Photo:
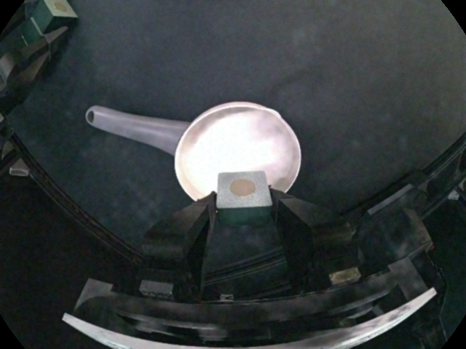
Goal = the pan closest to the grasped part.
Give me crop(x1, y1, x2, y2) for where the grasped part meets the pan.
crop(100, 30, 340, 270)
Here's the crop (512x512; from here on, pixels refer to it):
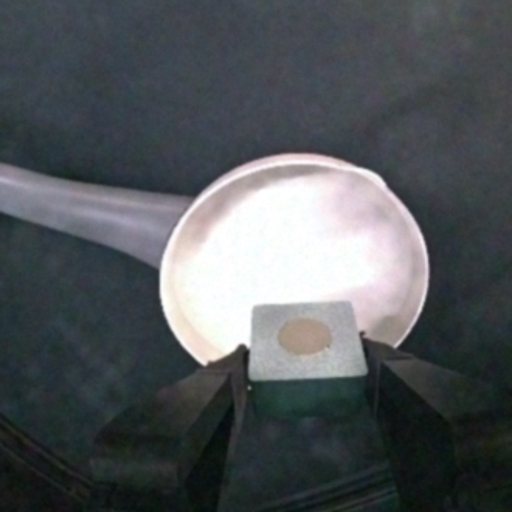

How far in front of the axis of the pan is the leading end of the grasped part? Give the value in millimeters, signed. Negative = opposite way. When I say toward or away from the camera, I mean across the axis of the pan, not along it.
0.2

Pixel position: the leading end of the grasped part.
(302, 323)

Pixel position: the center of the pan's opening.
(299, 297)

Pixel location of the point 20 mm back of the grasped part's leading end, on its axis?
(305, 361)

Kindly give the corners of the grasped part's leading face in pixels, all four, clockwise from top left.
(252, 304), (351, 300), (347, 340), (256, 344)

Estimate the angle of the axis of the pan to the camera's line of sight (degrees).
34

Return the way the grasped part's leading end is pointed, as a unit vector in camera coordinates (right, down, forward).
[-0.02, -0.64, 0.77]

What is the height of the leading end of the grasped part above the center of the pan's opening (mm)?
18.4

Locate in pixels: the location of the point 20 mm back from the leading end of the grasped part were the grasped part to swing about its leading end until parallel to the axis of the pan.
(306, 358)

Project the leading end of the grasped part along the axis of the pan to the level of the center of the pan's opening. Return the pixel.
(298, 297)
